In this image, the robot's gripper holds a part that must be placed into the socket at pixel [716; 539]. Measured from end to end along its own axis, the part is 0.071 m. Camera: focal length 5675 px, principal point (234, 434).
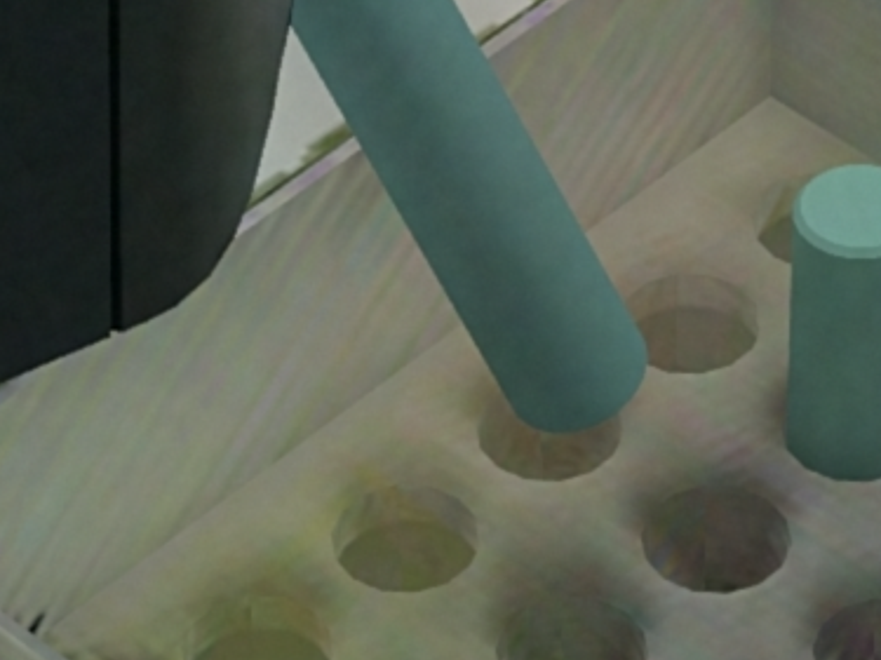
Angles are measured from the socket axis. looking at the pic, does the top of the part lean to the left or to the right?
left
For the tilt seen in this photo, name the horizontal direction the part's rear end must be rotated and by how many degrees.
Right, 18°
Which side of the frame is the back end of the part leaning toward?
Left
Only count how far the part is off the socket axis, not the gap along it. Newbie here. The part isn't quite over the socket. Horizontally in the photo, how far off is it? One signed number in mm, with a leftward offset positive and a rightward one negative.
+8.1 mm
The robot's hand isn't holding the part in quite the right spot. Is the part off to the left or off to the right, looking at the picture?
It's off to the left.
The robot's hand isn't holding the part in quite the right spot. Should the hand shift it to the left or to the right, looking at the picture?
It should shift it to the right.
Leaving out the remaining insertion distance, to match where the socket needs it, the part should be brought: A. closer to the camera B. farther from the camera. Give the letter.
B
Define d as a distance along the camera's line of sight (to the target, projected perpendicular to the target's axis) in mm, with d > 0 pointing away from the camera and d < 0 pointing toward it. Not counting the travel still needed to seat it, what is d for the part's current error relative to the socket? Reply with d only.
-1.1
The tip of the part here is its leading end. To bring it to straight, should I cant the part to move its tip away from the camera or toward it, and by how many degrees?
Tip toward the camera, 8°
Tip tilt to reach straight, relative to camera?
8° toward the camera.
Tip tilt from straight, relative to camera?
8° away from the camera.
